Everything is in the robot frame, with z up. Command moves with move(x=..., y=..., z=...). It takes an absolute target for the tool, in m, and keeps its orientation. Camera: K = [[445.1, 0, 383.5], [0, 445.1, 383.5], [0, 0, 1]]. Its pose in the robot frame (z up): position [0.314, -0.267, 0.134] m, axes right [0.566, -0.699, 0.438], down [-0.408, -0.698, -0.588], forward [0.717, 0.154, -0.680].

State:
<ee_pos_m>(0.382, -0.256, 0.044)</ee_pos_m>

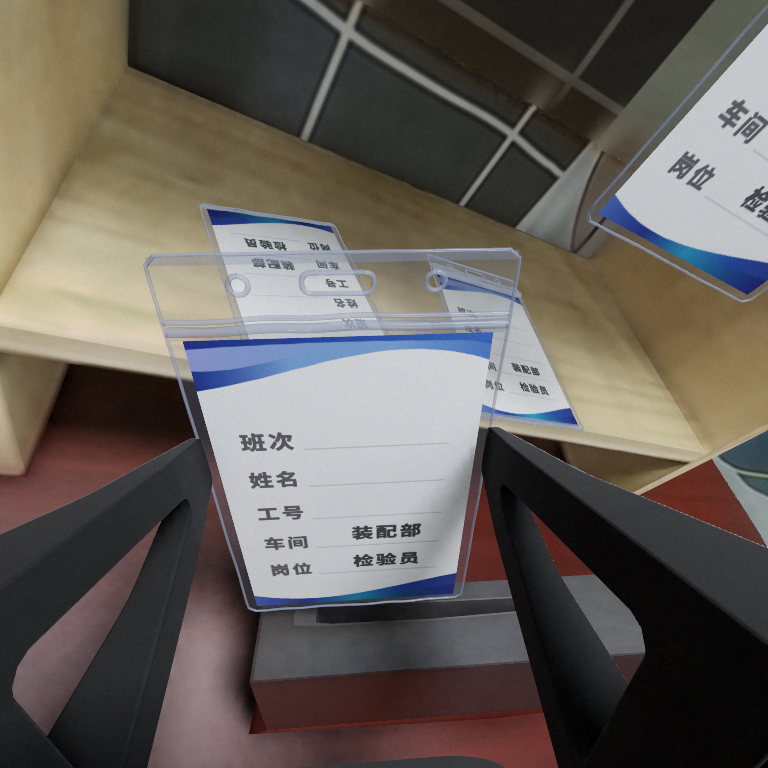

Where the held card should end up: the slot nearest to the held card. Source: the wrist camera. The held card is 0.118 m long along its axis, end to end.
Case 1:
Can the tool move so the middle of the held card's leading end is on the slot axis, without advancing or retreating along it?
move(x=0.399, y=-0.270, z=0.053)
